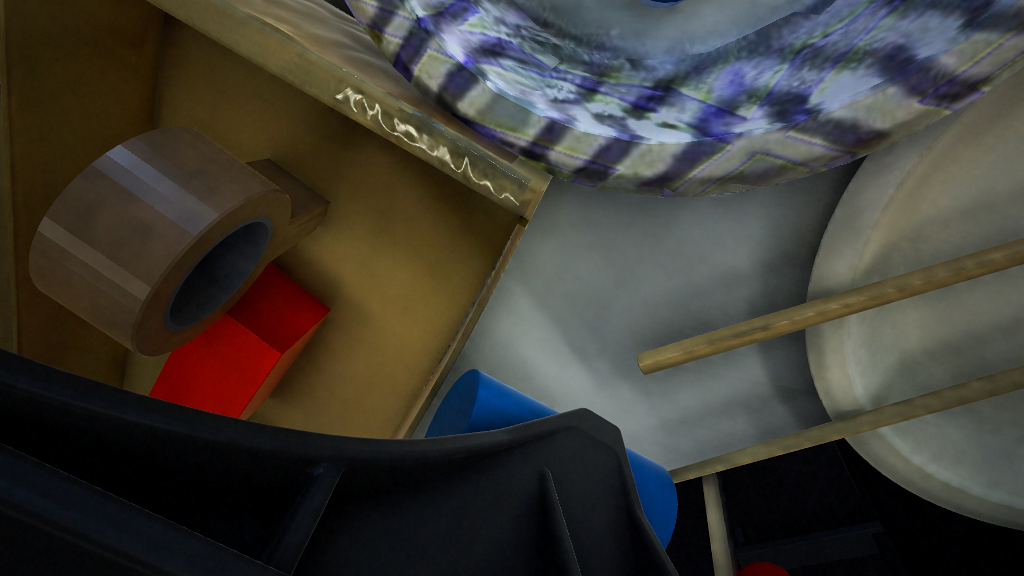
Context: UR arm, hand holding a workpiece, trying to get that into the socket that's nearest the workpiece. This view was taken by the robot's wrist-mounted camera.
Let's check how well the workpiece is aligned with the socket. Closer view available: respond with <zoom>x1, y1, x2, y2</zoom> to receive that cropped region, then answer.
<zoom>0, 0, 570, 570</zoom>
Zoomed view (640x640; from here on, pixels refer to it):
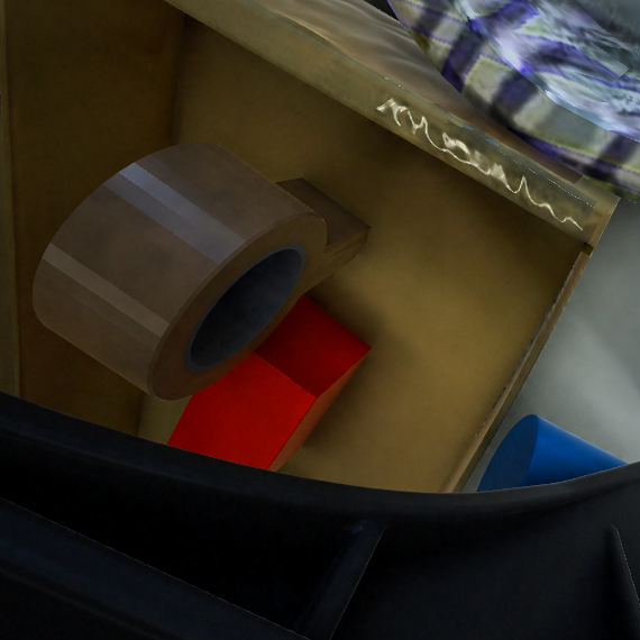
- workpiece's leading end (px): (501, 476)
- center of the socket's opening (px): (250, 307)
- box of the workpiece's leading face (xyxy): [465, 413, 537, 546]
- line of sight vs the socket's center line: 71.6°
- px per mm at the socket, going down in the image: 5.0
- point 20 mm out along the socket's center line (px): (331, 363)
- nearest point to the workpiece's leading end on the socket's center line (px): (495, 476)
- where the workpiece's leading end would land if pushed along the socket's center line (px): (243, 298)
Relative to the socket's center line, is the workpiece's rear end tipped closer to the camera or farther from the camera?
farther
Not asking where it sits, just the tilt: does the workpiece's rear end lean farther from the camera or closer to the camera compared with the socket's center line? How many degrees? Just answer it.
farther, 7.7°
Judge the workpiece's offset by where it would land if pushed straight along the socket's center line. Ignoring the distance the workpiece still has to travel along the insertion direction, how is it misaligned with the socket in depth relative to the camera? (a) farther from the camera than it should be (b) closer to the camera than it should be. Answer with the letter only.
b
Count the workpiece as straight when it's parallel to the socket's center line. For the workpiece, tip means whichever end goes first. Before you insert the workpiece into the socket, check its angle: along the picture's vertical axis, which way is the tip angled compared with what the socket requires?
Down
